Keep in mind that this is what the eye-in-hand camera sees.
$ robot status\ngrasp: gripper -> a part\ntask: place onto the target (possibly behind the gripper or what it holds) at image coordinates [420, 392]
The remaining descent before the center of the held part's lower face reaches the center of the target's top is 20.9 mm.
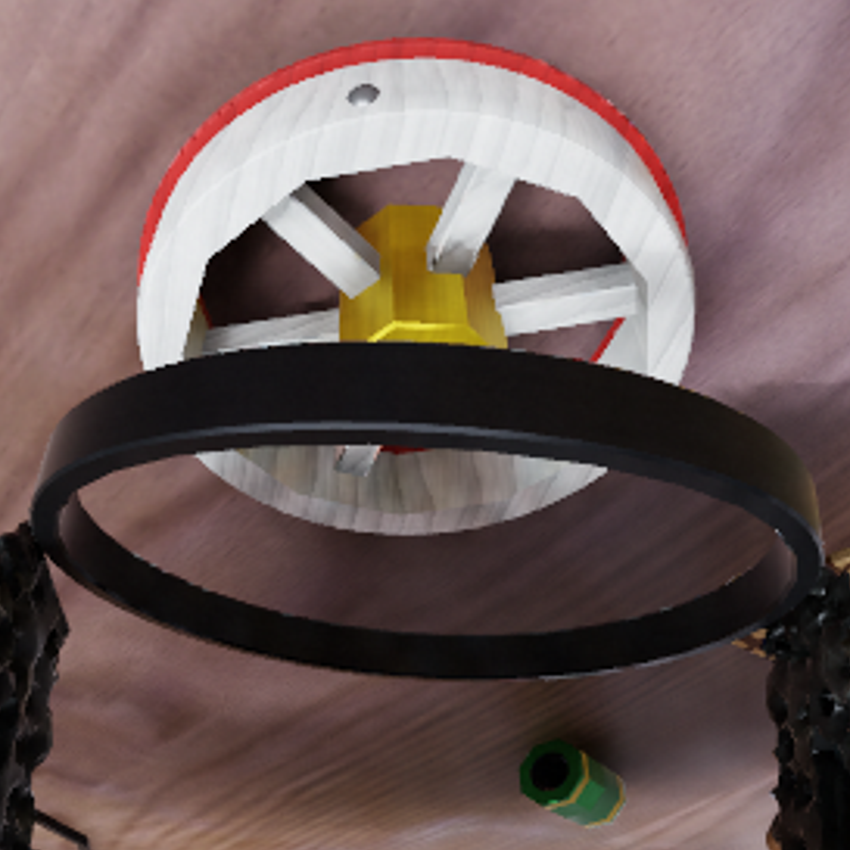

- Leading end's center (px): (425, 546)
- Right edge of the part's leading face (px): (792, 548)
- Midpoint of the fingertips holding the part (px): (420, 609)
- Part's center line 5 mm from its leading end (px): (422, 596)
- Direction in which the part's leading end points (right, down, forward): [0.08, -0.80, 0.59]
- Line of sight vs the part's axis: 70.2 degrees
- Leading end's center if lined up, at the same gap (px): (431, 545)
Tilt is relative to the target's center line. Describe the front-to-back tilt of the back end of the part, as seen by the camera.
Leaning away from the camera
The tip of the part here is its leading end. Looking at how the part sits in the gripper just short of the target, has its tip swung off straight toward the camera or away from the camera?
Its tip has swung 15.8° toward the camera.
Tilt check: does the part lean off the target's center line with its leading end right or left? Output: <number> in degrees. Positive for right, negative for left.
7.1
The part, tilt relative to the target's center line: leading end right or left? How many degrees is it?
7.1 degrees right
